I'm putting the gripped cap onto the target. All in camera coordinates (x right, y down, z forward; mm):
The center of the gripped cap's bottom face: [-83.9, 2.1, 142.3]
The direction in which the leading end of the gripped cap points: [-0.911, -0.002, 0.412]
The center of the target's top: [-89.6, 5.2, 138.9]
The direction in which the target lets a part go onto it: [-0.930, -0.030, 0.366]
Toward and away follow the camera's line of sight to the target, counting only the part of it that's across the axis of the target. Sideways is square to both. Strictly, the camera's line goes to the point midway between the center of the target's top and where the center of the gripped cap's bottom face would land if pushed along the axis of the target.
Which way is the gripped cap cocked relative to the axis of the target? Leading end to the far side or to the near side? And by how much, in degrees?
Far side, 3°

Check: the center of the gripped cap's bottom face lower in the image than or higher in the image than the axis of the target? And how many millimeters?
Higher, 3.6 mm

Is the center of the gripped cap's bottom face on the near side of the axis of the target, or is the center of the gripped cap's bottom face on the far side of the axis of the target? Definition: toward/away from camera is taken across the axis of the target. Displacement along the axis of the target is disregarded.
Far side

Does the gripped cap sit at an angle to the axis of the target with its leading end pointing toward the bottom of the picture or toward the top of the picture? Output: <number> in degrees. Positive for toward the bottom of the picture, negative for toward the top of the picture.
+1
